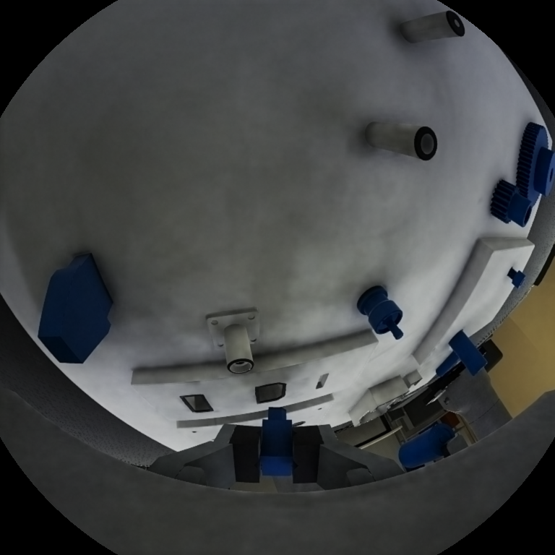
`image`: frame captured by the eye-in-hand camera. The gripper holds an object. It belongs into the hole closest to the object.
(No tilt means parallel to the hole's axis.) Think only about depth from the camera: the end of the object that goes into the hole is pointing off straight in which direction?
Away from the camera

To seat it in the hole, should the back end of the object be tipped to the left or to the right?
right
